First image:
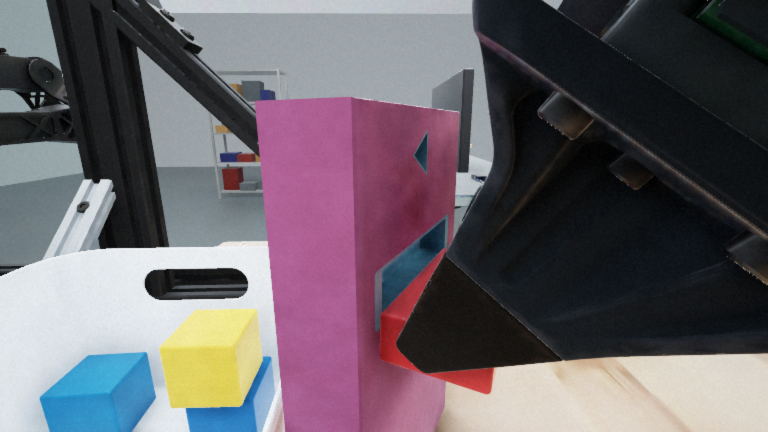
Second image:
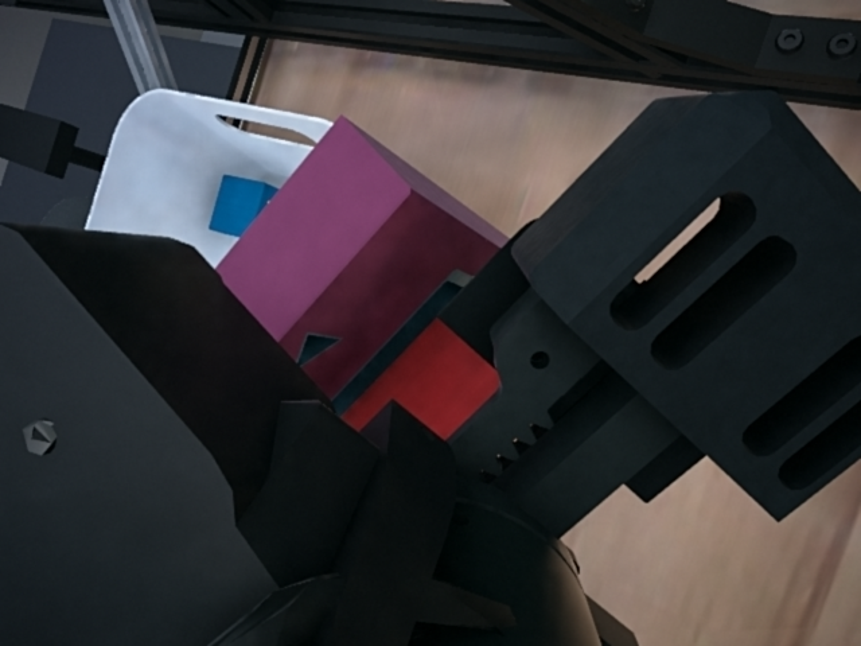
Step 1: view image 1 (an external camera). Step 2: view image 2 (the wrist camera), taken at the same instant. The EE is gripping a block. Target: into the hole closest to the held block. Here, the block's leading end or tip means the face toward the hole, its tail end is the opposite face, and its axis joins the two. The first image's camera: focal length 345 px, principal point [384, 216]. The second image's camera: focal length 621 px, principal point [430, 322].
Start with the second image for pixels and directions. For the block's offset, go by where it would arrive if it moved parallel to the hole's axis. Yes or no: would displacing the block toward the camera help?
Yes

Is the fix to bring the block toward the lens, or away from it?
Toward the lens, 11.5 mm.
